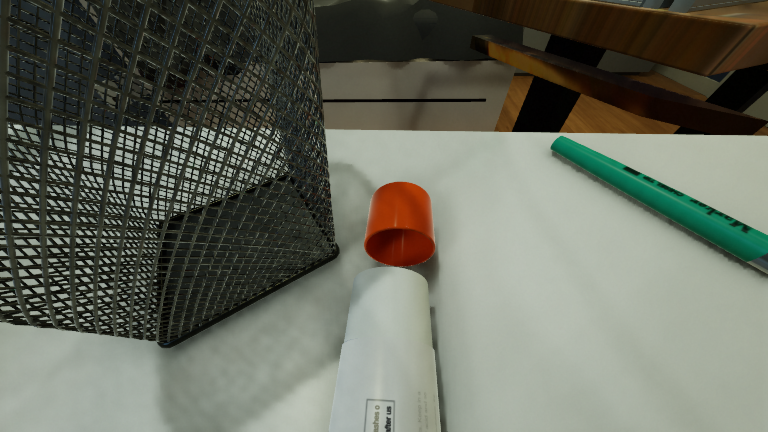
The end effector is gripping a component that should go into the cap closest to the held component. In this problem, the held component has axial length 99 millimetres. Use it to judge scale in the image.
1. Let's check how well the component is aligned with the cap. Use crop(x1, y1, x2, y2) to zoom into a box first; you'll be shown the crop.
crop(260, 162, 530, 432)
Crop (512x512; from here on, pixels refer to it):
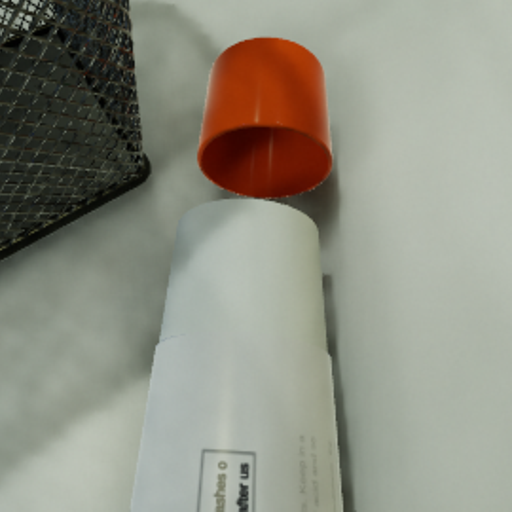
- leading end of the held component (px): (247, 234)
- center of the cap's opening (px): (263, 165)
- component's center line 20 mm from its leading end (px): (242, 362)
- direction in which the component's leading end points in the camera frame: [0.06, -0.74, 0.67]
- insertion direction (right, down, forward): [0.07, -0.75, 0.65]
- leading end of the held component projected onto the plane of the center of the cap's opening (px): (251, 160)
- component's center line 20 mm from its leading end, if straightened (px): (239, 363)

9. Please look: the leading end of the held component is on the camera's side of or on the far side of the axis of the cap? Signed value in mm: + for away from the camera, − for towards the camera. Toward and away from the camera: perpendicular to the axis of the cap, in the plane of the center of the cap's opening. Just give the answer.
-2

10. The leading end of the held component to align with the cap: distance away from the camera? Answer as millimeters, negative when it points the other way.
2

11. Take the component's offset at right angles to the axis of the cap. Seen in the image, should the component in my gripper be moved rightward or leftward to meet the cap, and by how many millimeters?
Rightward, 3 mm

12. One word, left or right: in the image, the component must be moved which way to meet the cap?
right

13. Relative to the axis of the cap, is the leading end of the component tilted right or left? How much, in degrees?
1 degree left

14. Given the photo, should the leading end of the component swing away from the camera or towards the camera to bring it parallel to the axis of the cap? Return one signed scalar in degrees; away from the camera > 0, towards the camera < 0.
-1
